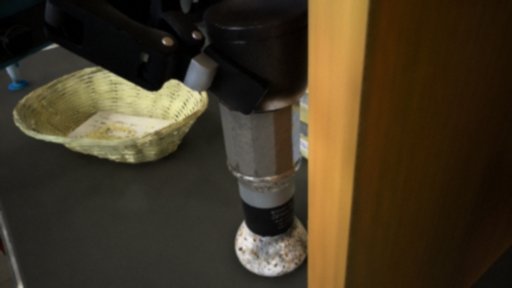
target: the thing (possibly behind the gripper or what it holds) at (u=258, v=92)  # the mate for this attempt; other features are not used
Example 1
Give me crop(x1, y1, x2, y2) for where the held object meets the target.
crop(180, 0, 340, 160)
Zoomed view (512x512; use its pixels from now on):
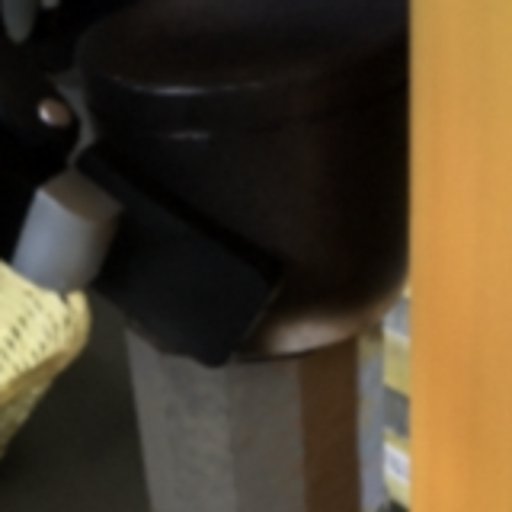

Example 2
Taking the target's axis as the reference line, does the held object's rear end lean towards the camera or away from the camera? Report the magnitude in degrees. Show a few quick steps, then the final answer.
Lower end at (272, 288)
50 mm back along its center line: (248, 22)
If it were straight, that would be at (255, 20)
The difference has a component of 1.6 px towards the camera
At about 1.64 px/mm, that's 1.6 / 1.64 = 1.0 mm
Its rear end leans asin(1.0 / 50) = 1° that way, so its lower end points away from the camera
Final answer: Towards, 1°

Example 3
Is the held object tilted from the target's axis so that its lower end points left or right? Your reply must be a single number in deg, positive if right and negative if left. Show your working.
Lower end at (272, 288)
50 mm back along its center line: (248, 22)
If it were straight, that would be at (255, 20)
The difference has a component of 7.7 px left
At about 5.97 px/mm, that's 7.7 / 5.97 = 1.3 mm
Its rear end leans asin(1.3 / 50) = 1° that way, so its lower end points right
Final answer: 1

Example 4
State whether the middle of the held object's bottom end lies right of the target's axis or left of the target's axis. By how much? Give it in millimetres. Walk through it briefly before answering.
Lower end at (272, 288), target at (251, 296)
Gap along the axis ≈ 1.9 mm
Pushed straight on, it lands at (273, 297)
Its miss has a component of 22.3 px right
Scale that way ≈ 5.22 px/mm
Offset = 22.3 / 5.22 = 4.3 mm
Final answer: Right, 4.3 mm

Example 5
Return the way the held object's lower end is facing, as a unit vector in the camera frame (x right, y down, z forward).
[0.10, 0.81, 0.58]
